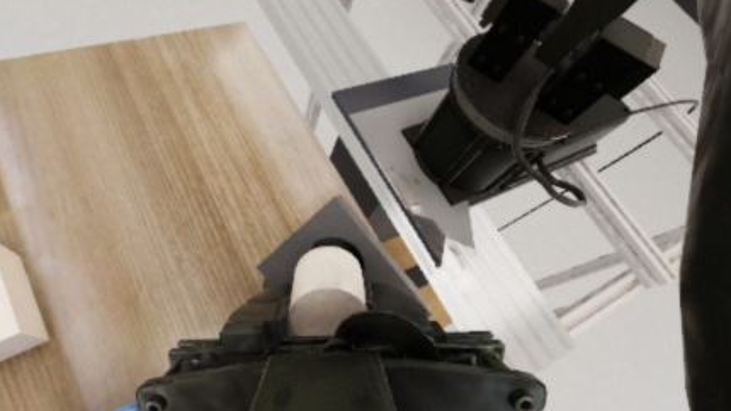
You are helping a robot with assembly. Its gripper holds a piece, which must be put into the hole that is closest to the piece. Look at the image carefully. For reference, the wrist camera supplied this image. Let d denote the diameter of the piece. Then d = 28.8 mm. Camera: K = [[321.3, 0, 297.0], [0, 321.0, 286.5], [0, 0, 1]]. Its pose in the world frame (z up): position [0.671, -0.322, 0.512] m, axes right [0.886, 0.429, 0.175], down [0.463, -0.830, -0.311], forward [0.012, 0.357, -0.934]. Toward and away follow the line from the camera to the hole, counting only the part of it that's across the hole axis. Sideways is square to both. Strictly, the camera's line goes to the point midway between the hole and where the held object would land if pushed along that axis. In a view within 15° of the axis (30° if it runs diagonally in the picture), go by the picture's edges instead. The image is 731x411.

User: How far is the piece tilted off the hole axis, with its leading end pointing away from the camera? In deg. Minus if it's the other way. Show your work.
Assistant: Leading end at (327, 275)
30 mm back along its center line: (328, 319)
If it were straight, that would be at (314, 299)
The difference has a component of 13.0 px away from the camera
At about 2.57 px/mm, that's 13.0 / 2.57 = 5.1 mm
Its back end leans asin(5.1 / 30) = 10° that way, so its leading end points toward the camera
So: -10

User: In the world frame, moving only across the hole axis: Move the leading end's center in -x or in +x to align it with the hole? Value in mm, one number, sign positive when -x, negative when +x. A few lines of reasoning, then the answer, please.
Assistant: Move right ≈ 0.4 mm, along [1.00, -0.04, 0.07]
Move away from the camera ≈ 0.5 mm, along [0.02, -0.72, -0.69]
x: 0.4 × 1.0 + 0.5 × 0.02 = 0.4 mm
So: -0.4

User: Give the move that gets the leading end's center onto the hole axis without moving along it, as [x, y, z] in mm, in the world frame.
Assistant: [0.4, -0.4, -0.3]

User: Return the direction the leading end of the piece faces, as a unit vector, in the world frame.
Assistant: [-0.18, 0.79, -0.59]

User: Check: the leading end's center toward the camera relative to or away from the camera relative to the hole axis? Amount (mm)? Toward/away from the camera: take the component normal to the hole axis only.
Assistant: toward, 0.5 mm

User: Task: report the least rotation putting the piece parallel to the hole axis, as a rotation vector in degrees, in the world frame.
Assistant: [-10, -10, -11]

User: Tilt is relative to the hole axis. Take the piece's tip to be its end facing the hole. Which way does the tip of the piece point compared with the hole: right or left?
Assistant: Left

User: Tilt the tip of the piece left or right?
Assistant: Right
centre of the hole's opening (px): (332, 268)
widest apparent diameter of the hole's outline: 63 px
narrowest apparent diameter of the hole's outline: 60 px
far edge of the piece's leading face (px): (313, 299)
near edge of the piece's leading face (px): (343, 248)
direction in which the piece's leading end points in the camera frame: [0.07, -0.56, 0.83]
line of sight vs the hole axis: 17°
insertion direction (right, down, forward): [0.24, -0.31, 0.92]

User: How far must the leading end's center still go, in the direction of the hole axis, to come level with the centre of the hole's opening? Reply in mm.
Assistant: Can't tell exactly at this size: probably 0 to 16 mm. A closer look would settle it.
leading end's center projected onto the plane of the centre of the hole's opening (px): (332, 267)
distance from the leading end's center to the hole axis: 0.6 mm
